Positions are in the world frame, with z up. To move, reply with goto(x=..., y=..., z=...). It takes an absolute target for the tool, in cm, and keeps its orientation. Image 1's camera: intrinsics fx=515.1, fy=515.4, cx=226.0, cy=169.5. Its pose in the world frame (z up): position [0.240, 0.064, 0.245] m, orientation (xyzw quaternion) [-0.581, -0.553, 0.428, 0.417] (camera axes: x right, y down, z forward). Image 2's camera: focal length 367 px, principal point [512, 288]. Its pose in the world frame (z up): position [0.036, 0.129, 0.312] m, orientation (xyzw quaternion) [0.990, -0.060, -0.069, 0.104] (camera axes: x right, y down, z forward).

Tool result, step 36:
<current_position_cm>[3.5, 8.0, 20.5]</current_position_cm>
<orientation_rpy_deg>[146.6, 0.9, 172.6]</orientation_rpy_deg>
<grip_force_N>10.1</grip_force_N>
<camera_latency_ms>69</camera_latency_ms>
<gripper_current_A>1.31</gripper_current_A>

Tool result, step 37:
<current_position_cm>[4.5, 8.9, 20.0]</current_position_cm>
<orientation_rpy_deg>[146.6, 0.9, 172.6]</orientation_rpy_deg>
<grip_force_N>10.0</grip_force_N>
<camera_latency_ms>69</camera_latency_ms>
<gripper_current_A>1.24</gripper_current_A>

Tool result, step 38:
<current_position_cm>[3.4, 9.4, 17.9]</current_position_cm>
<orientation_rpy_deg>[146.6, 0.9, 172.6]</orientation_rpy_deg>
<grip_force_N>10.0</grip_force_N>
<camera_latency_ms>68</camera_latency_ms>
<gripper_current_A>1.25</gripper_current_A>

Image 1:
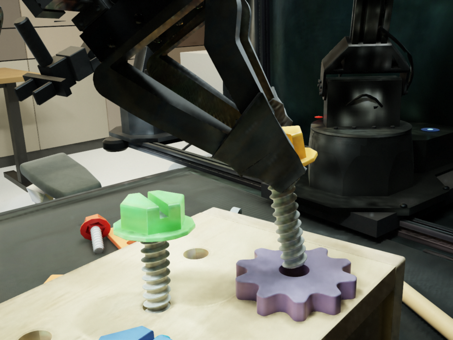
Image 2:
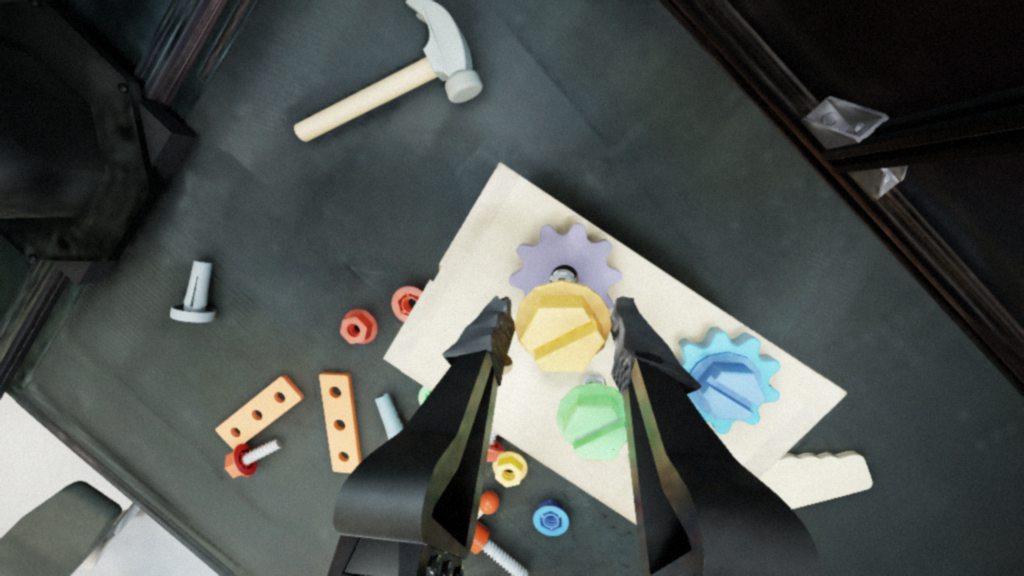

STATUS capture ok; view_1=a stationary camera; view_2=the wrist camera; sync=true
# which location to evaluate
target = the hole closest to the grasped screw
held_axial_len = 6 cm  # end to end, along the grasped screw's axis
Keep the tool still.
goto(x=3.4, y=9.4, z=17.9)
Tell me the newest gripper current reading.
1.25 A
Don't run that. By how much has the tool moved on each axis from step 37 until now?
[-1.1, 0.5, -2.1]
